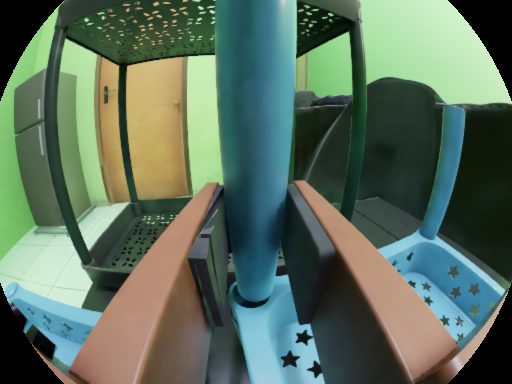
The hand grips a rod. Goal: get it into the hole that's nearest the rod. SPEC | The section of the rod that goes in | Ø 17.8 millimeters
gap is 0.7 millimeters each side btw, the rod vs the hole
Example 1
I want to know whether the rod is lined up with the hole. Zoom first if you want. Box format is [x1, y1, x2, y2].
[130, 140, 320, 330]
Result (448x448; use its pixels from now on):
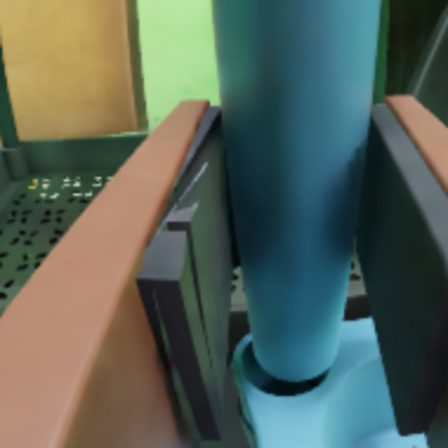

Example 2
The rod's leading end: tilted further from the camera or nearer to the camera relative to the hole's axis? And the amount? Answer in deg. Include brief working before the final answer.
If it were straight, the rod would be seen about 40° from end-on
It's seen about 32° from end-on
Its rear end leans 40 - 32 = 8° nearer to the camera, so its leading end points further from the camera
Answer: 8 degrees further

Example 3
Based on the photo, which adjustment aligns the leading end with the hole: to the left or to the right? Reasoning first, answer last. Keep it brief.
Leading end at [295, 348], hole at [285, 359]
Gap along the axis ≈ 3.7 mm
Pushed straight in, it lands at [295, 358]
Its miss has a component of 9.8 px to the right
Scale that way ≈ 4.64 px/mm
Offset = 9.8 / 4.64 = 2.1 mm
Answer: left

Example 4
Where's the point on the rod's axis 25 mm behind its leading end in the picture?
[295, 272]

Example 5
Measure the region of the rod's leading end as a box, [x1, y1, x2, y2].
[254, 316, 337, 383]

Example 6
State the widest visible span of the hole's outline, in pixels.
90

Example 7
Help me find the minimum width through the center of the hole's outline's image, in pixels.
67

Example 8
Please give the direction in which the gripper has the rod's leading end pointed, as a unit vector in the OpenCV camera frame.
[0.00, 0.88, 0.48]

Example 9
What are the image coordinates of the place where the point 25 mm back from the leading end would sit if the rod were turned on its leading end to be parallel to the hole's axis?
[296, 259]
